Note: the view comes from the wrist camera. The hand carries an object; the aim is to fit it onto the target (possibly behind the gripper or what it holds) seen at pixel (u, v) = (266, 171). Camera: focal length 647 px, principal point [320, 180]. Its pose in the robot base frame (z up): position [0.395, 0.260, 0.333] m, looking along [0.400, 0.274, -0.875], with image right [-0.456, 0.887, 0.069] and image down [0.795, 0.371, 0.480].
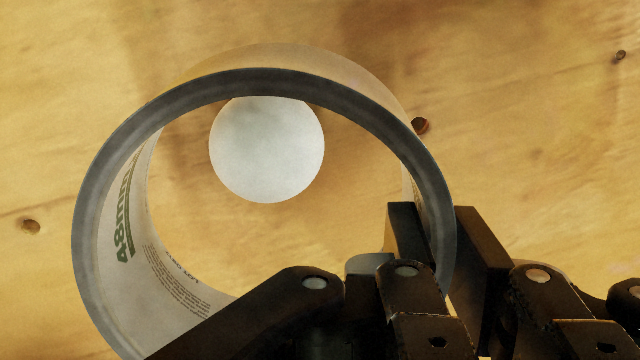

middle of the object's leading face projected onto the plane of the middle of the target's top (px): [273, 172]

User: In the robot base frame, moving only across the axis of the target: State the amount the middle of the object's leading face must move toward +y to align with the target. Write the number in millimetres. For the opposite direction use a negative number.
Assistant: -2.0
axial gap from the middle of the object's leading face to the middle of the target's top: 9.9 mm

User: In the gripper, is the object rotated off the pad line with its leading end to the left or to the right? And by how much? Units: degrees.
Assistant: 0°

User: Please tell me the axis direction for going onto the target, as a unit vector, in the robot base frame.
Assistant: [0.00, 0.00, -1.00]

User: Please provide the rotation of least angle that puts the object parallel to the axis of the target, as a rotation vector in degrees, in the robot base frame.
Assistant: [-8, 8, 0]

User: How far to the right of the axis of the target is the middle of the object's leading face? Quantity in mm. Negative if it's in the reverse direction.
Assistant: 2.0

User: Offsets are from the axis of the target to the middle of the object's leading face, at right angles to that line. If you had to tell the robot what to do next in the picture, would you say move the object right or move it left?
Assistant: I'd say move it left.
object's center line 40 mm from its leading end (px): [262, 240]
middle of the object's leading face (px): [273, 188]
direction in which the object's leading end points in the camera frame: [0.00, -0.31, 0.95]

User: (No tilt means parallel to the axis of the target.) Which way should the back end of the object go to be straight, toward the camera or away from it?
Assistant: Away from the camera, by 10°.

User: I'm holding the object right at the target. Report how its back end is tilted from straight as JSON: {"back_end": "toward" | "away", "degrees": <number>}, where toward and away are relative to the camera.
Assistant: {"back_end": "toward", "degrees": 10}

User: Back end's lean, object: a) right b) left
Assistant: b

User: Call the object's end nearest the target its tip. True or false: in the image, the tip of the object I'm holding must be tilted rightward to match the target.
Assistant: False
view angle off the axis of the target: 28°
